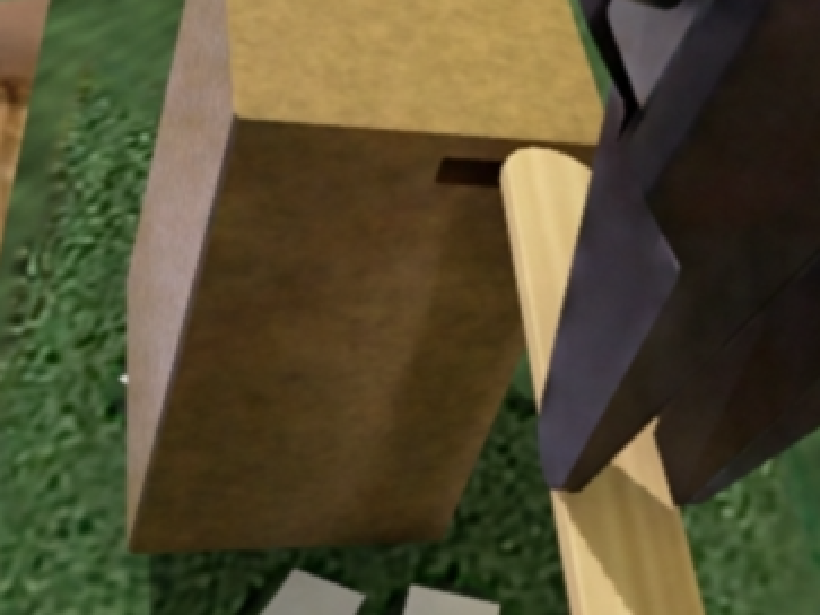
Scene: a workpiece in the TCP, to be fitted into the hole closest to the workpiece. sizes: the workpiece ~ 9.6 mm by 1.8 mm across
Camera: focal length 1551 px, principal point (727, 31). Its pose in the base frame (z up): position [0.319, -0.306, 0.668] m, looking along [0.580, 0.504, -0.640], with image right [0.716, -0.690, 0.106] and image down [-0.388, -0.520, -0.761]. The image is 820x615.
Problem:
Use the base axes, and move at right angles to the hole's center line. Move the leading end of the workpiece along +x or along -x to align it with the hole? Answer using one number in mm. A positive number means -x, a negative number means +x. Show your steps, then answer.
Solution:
Move right ≈ -4.8 mm, along [0.87, -0.46, 0.19]
Move farther from the camera ≈ 2.6 mm, along [0.17, -0.09, -0.98]
x: -4.8 × 0.87 + 2.6 × 0.17 = -3.7 mm
So: 3.7
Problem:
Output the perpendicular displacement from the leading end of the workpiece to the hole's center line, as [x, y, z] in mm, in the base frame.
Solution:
[-3.7, 2.0, -3.5]
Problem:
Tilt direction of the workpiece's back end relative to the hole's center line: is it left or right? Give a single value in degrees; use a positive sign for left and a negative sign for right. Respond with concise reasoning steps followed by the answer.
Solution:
Leading end at (547, 156)
30 mm back along its center line: (600, 420)
If it were straight, that would be at (622, 429)
The difference has a component of 19.9 px left
At about 13.23 px/mm, that's 19.9 / 13.23 = 1.5 mm
Its back end leans asin(1.5 / 30) = 3° that way, so its leading end points right
So: 3
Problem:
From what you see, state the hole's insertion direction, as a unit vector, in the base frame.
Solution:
[0.47, 0.88, 0.00]
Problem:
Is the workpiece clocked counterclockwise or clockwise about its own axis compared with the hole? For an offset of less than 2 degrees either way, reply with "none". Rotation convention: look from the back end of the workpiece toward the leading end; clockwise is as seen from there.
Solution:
Clockwise
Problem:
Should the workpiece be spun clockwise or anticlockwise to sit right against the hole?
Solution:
anticlockwise
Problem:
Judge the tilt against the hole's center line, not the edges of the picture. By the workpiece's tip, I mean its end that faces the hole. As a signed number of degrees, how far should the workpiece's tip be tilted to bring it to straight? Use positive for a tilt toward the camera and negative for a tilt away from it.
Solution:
+4°
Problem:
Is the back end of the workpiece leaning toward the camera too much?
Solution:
Yes
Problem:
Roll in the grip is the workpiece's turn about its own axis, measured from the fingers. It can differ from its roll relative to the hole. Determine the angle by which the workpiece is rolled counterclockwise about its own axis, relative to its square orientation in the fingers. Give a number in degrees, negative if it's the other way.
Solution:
-1
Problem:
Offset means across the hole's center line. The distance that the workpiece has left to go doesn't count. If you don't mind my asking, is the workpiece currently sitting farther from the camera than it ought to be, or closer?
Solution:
closer
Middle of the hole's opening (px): (497, 174)
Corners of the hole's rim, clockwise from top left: (442, 156), (559, 164), (549, 190), (433, 183)
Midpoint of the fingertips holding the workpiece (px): (599, 494)
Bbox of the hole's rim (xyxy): [433, 156, 559, 190]
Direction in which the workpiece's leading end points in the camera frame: [-0.22, -0.61, 0.76]
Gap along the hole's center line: 1.9 mm
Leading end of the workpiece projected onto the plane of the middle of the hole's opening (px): (543, 141)
